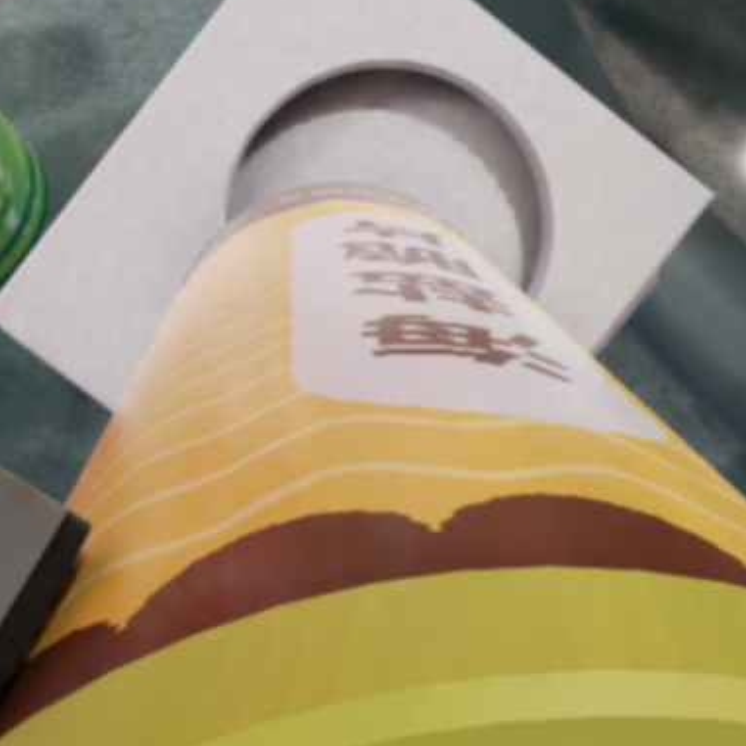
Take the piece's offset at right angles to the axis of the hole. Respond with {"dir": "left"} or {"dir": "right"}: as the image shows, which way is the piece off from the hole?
{"dir": "left"}

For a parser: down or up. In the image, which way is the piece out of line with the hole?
down

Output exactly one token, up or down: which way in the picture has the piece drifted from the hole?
down

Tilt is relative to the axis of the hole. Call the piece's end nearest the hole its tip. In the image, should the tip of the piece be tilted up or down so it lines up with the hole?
down

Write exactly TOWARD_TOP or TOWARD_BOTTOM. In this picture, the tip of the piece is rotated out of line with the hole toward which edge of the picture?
TOWARD_TOP

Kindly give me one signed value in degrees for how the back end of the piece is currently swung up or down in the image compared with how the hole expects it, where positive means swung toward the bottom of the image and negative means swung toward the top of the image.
+7°
